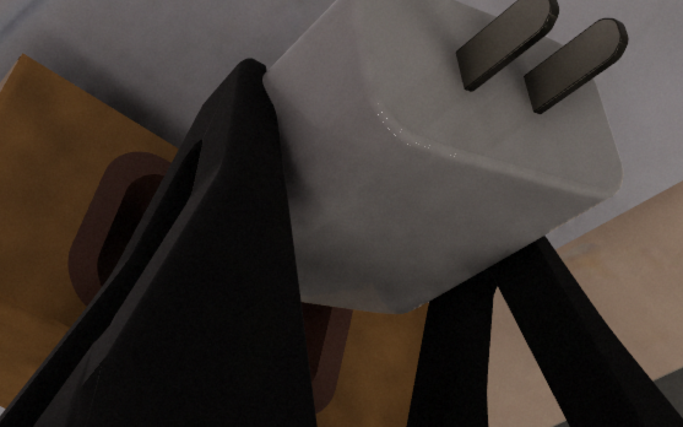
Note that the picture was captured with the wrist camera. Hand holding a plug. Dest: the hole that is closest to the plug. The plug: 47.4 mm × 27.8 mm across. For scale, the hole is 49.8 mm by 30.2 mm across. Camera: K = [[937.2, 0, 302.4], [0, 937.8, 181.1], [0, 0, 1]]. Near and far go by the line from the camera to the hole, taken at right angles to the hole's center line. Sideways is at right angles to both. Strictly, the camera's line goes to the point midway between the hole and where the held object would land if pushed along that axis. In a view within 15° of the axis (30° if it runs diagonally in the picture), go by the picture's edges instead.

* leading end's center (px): (303, 234)
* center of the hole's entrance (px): (224, 283)
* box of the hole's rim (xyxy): [83, 158, 339, 408]
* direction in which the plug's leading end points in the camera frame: [-0.55, 0.46, 0.70]
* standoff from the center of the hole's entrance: 0.027 m
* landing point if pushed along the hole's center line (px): (223, 281)
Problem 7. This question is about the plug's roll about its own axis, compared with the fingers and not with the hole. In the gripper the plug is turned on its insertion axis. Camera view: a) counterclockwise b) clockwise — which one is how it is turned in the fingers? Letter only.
a
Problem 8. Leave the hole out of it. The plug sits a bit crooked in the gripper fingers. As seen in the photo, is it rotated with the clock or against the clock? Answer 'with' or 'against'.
against
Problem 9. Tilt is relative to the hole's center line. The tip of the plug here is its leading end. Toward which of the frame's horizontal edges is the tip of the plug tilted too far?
Toward the bottom edge
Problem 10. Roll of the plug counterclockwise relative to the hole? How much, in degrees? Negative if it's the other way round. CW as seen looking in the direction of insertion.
20
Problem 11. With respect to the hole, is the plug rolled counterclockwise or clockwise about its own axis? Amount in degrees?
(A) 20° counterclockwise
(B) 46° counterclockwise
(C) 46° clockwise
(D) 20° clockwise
A
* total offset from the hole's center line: 0.000 m
